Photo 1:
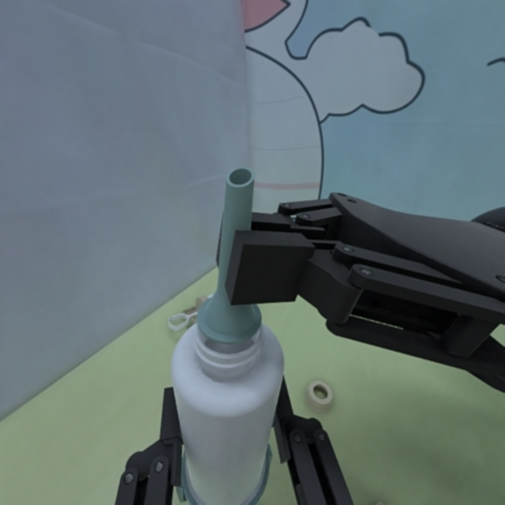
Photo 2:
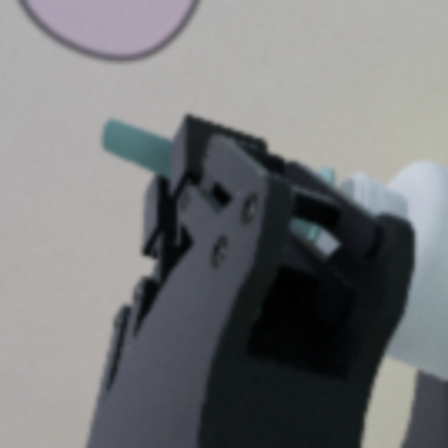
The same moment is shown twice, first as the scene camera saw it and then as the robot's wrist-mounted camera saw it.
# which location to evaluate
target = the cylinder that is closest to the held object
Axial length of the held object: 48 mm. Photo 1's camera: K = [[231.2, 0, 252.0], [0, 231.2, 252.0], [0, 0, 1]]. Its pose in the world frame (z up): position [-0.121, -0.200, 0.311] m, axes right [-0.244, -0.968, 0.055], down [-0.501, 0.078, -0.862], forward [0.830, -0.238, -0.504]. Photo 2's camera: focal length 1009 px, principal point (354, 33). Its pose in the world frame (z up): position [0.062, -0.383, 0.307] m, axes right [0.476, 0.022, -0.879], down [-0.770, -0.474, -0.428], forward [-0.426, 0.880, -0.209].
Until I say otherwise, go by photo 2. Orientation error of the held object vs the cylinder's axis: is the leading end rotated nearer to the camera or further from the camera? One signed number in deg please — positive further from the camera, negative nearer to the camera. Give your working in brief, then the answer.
If it were straight, the held object would be seen about 76° from end-on
It's seen about 74° from end-on
Its tail end leans 76 - 74 = 2° nearer to the camera, so its leading end points further from the camera
=> 2

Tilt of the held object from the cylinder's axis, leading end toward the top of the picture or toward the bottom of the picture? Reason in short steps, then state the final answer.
Leading end at (312, 215)
30 mm back along its center line: (183, 164)
If it were straight, that would be at (185, 158)
The difference has a component of 5.9 px toward the bottom of the picture
At about 4.9 px/mm, that's 5.9 / 4.9 = 1.2 mm
Its tail end leans asin(1.2 / 30) = 2° that way, so its leading end points toward the top of the picture
=> Up
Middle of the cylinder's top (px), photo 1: (229, 326)
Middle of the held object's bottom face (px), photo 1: (229, 317)
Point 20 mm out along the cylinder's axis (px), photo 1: (230, 280)
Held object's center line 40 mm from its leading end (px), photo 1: (238, 202)
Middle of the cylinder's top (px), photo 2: (332, 223)
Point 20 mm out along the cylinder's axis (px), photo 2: (248, 187)
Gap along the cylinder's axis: 4.7 mm
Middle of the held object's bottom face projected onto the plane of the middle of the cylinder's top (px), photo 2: (332, 223)
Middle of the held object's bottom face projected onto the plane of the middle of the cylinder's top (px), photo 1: (229, 326)

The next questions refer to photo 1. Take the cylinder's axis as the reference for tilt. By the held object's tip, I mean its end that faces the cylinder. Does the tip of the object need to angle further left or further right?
Further right

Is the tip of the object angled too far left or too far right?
Too far left
